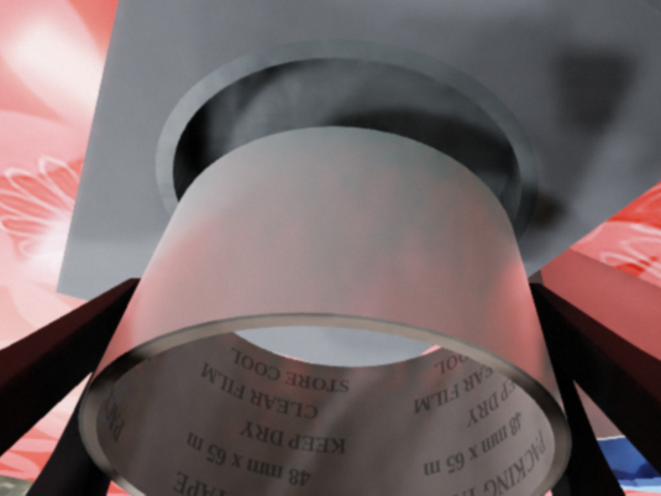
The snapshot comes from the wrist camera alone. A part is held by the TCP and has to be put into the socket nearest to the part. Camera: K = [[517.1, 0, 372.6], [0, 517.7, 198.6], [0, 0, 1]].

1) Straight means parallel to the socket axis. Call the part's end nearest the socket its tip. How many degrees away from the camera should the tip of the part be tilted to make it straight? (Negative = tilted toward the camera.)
-7.6°
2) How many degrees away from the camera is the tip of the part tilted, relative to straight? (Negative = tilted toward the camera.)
7.6°
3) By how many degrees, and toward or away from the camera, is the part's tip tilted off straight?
7.6 degrees, away from the camera.
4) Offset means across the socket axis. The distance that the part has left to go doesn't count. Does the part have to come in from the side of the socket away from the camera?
Yes
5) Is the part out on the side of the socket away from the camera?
Yes
